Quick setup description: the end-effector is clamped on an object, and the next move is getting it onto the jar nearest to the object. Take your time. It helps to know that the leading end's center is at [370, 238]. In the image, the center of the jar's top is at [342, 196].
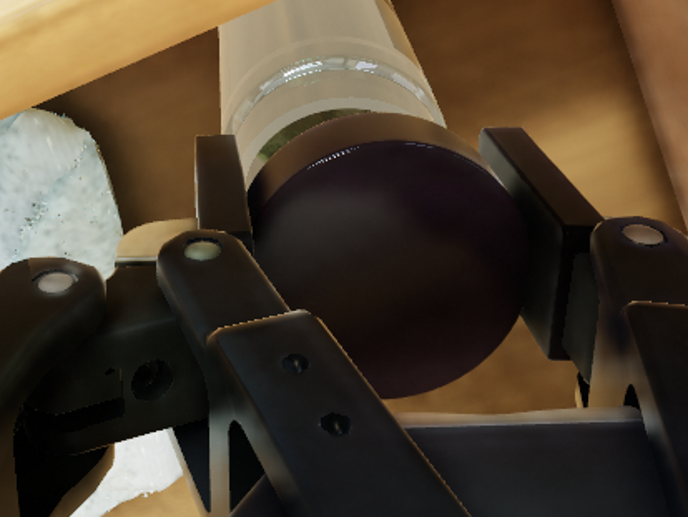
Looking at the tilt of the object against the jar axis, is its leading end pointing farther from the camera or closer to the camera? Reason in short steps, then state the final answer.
Leading end at [370, 238]
10 mm back along its center line: [384, 270]
If it were straight, that would be at [380, 278]
The difference has a component of 6.0 px closer to the camera
At about 5.33 px/mm, that's 6.0 / 5.33 = 1.1 mm
Its tail end leans asin(1.1 / 10) = 6° that way, so its leading end points farther from the camera
Final answer: farther
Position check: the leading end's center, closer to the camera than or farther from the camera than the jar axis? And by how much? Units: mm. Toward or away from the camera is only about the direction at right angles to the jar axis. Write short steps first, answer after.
Leading end at [370, 238], jar at [342, 196]
Gap along the axis ≈ 10.6 mm
Pushed straight on, it lands at [361, 200]
Its miss has a component of 8.0 px farther from the camera
Scale that way ≈ 4.89 px/mm
Offset = 8.0 / 4.89 = 1.6 mm
Final answer: 1.6 mm farther
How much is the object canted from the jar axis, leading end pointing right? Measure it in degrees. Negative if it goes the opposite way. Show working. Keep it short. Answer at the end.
Leading end at [370, 238]
10 mm back along its center line: [384, 270]
If it were straight, that would be at [380, 278]
The difference has a component of 4.9 px right
At about 6.65 px/mm, that's 4.9 / 6.65 = 0.7 mm
Its tail end leans asin(0.7 / 10) = 4° that way, so its leading end points left
Final answer: -4
